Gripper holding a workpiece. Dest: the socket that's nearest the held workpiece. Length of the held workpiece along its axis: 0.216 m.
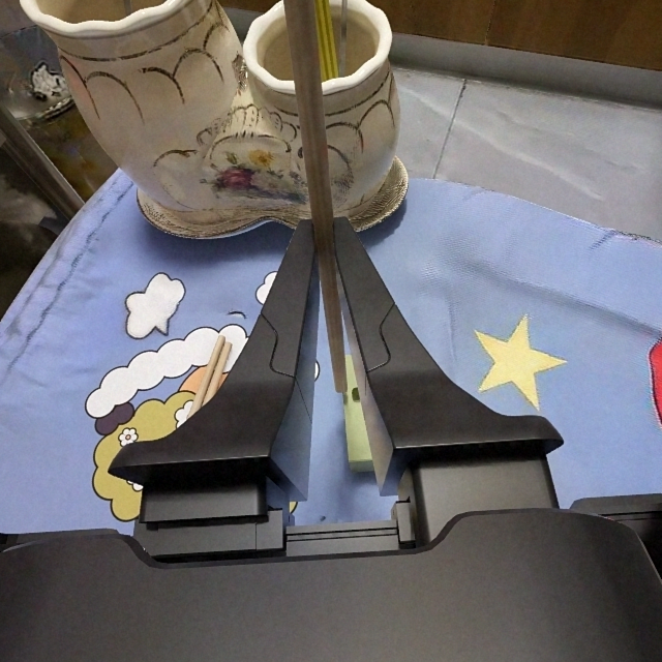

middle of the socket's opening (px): (359, 394)
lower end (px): (341, 387)
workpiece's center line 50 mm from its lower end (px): (336, 344)
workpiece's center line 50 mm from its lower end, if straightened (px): (333, 349)
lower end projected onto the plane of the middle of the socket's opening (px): (342, 393)
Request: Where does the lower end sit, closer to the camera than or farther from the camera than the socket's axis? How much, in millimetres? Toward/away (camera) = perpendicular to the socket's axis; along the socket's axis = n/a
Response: farther, 1.8 mm
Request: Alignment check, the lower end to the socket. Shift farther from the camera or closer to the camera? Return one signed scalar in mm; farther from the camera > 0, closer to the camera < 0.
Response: -1.8
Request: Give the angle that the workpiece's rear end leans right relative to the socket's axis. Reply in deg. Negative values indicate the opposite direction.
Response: 2
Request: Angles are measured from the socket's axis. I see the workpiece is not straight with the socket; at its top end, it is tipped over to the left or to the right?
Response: It is tipped to the right.
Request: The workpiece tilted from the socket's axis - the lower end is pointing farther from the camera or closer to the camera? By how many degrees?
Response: closer, 2°
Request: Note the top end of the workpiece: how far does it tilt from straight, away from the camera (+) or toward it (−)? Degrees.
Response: 2°
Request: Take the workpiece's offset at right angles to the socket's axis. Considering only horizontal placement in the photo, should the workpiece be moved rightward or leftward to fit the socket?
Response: It should be moved rightward.
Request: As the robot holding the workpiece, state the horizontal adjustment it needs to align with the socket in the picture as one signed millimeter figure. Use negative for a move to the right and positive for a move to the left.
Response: -9.0 mm
